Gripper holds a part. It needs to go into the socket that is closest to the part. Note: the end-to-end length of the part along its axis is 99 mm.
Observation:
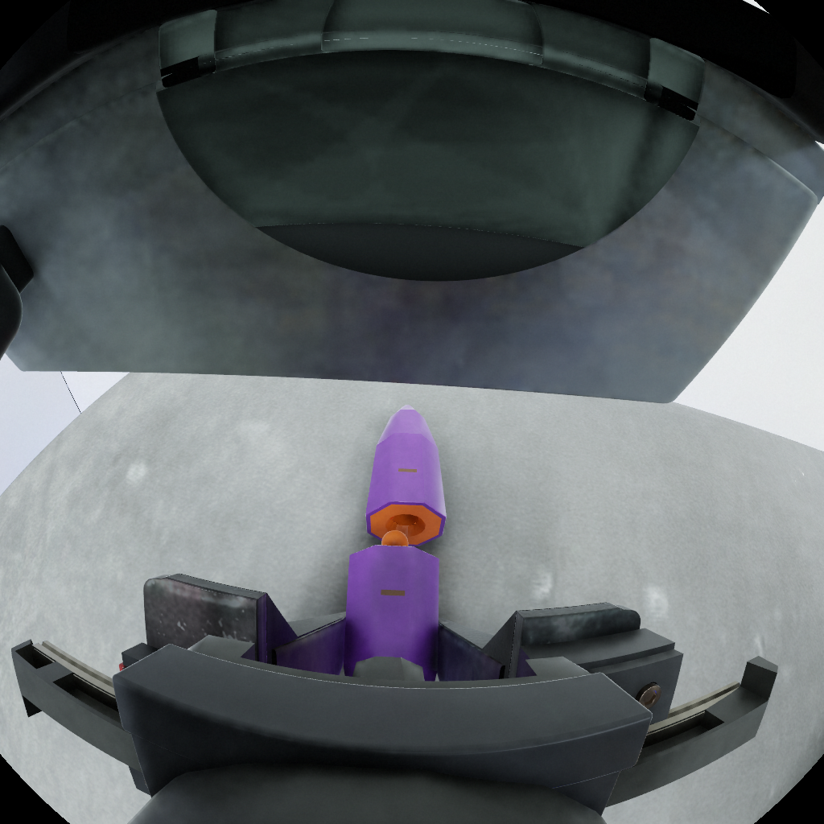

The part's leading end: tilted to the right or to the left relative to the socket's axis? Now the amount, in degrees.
right, 0.2°
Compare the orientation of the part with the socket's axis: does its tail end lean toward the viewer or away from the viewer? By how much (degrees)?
away, 4.4°
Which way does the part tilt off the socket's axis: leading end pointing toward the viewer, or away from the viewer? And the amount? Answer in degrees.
toward, 4.4°
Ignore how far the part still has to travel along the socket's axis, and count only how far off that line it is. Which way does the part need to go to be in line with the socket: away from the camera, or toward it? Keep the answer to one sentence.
It needs to go away from the camera.
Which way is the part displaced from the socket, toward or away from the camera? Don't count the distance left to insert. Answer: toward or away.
toward
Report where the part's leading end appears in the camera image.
(395, 531)
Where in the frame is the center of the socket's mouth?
(405, 525)
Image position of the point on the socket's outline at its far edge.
(405, 536)
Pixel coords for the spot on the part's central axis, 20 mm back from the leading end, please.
(393, 575)
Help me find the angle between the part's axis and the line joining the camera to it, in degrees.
61.2°
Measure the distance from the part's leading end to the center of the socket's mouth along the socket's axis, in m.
0.0054 m
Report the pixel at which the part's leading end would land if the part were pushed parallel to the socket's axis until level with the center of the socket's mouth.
(395, 521)
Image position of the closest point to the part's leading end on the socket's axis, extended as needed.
(405, 536)
